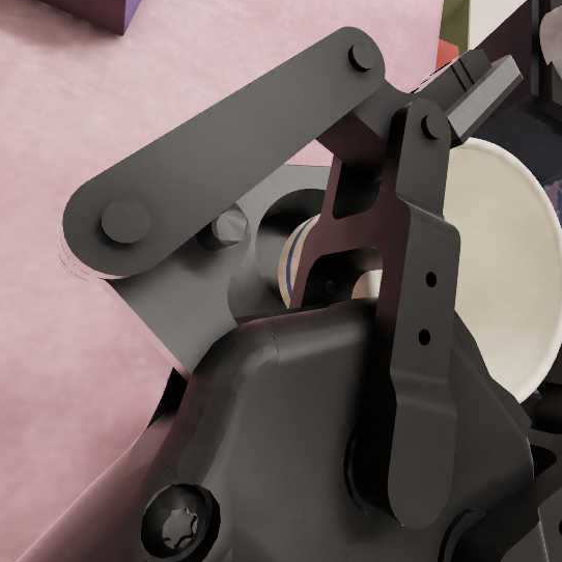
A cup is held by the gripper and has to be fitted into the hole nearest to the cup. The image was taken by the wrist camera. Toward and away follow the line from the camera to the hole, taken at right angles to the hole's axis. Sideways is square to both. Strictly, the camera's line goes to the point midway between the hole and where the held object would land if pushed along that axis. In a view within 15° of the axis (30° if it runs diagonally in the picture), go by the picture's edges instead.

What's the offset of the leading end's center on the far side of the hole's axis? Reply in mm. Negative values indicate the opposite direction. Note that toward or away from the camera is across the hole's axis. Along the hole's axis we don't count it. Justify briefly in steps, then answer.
Leading end at (333, 272), hole at (321, 250)
Gap along the axis ≈ 10.4 mm
Pushed straight in, it lands at (324, 277)
Its miss has a component of 9.9 px nearer to the camera
Scale that way ≈ 1.95 px/mm
Offset = 9.9 / 1.95 = 5.1 mm
Answer: -5.1
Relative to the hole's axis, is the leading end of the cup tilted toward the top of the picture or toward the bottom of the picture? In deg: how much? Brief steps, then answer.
Leading end at (333, 272)
50 mm back along its center line: (405, 272)
If it were straight, that would be at (394, 243)
The difference has a component of 30.1 px toward the bottom of the picture
At about 3.02 px/mm, that's 30.1 / 3.02 = 10.0 mm
Its rear end leans asin(10.0 / 50) = 12° that way, so its leading end points toward the top of the picture
Answer: Up, 12°
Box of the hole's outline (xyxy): [255, 188, 379, 318]
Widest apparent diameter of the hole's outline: 134 px
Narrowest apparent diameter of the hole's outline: 119 px
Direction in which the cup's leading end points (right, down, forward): [-0.47, 0.12, 0.87]
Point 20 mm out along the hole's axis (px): (339, 239)
